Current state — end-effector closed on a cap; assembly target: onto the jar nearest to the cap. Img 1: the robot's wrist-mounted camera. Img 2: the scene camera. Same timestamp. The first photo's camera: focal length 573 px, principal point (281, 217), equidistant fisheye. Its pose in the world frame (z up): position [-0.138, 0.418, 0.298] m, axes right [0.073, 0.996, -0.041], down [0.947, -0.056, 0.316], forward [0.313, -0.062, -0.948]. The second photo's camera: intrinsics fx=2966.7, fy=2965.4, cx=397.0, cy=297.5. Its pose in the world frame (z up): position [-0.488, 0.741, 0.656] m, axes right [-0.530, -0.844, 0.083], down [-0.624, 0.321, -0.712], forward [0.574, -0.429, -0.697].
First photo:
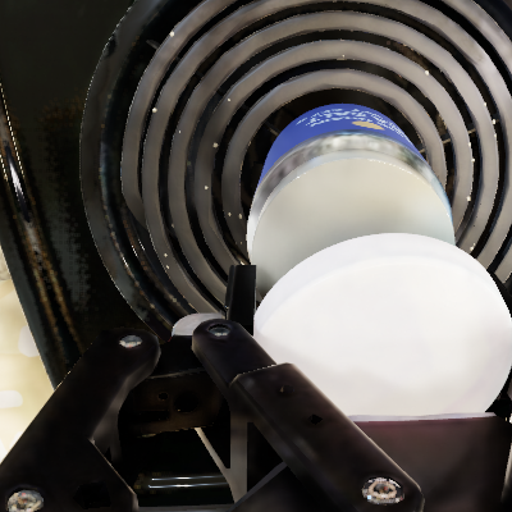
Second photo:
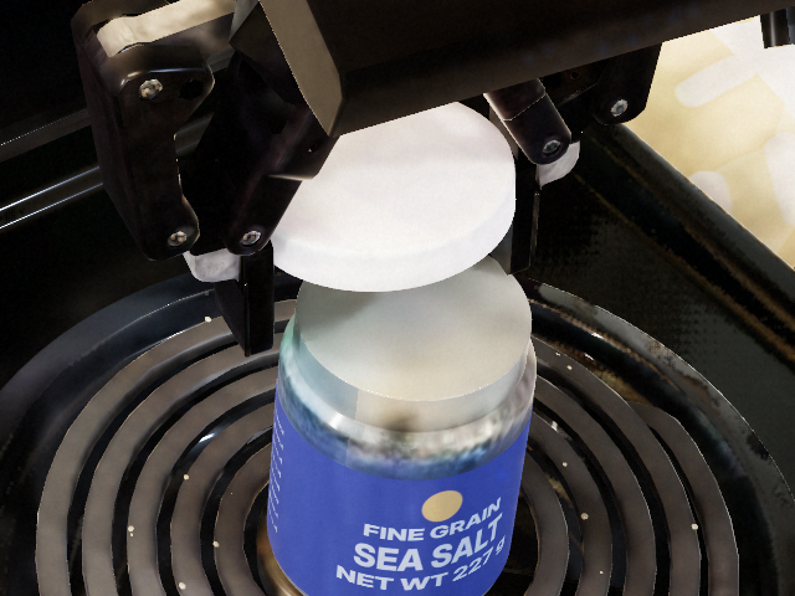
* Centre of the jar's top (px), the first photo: (354, 259)
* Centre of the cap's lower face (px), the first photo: (378, 348)
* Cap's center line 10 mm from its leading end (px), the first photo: (385, 373)
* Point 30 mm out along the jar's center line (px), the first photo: (364, 308)
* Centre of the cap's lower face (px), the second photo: (379, 205)
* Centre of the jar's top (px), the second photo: (413, 312)
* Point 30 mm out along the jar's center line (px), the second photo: (424, 222)
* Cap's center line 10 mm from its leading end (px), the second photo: (377, 172)
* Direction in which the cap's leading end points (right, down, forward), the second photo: [0.03, 0.76, 0.64]
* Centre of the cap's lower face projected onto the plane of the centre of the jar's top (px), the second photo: (371, 282)
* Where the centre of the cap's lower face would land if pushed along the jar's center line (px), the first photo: (368, 302)
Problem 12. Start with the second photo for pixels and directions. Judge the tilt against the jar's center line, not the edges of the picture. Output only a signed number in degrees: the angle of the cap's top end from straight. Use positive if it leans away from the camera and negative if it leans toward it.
3.8
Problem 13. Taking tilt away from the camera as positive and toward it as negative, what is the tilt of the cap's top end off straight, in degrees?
+3.8°
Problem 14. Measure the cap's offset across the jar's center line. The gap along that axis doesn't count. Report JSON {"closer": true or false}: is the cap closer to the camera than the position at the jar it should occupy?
{"closer": false}
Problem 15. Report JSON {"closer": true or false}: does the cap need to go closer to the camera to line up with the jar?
{"closer": true}
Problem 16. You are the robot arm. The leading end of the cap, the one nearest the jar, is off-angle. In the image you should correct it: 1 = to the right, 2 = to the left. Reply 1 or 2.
2
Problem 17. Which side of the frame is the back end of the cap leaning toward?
Left
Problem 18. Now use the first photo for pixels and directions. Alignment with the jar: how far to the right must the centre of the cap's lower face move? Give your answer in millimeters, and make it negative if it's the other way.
-1
